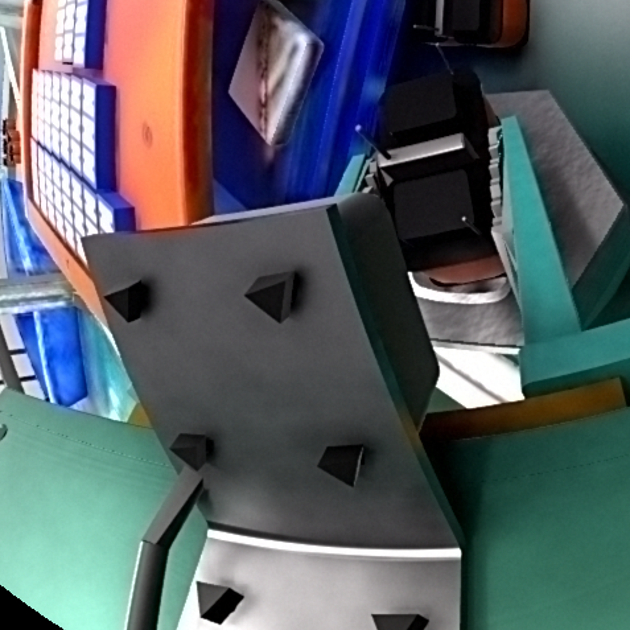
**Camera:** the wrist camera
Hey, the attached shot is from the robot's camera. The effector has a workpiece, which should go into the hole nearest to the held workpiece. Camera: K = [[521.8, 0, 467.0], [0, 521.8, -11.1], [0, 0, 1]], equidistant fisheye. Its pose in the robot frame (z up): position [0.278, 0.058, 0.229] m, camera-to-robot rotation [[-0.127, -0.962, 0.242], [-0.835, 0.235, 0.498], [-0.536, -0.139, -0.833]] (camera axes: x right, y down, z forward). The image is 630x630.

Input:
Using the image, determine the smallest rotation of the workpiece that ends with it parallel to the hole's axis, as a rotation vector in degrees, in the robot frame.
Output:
[-3, 2, 2]

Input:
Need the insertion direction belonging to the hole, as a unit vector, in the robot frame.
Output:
[-0.51, 0.24, -0.83]

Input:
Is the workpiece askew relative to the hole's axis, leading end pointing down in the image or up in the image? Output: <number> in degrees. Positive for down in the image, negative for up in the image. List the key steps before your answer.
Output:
Leading end at (467, 197)
50 mm back along its center line: (407, 129)
If it were straight, that would be at (396, 120)
The difference has a component of 10.7 px down in the image
At about 3.95 px/mm, that's 10.7 / 3.95 = 2.7 mm
Its tail end leans asin(2.7 / 50) = 3° that way, so its leading end points up in the image
=> -3

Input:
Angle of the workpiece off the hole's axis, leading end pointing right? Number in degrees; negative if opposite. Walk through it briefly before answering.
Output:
Leading end at (467, 197)
50 mm back along its center line: (407, 129)
If it were straight, that would be at (396, 120)
The difference has a component of 11.1 px right
At about 4.18 px/mm, that's 11.1 / 4.18 = 2.7 mm
Its tail end leans asin(2.7 / 50) = 3° that way, so its leading end points left
=> -3

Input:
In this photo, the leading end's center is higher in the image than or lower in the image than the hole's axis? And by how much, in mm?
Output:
0.6 mm lower

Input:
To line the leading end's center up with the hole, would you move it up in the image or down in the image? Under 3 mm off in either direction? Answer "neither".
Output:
neither

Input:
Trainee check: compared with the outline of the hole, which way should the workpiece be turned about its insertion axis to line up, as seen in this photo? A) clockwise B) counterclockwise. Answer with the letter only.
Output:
A

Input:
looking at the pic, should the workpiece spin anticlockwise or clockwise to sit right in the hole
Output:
clockwise

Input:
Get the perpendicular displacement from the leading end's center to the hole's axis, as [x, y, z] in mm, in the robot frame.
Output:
[0.4, 4.0, 0.9]
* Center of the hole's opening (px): (466, 209)
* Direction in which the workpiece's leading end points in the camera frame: [0.26, 0.63, 0.73]
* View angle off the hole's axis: 27°
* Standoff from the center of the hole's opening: 11.5 mm
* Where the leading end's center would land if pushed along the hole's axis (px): (478, 209)
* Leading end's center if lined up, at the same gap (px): (454, 197)
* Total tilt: 4°
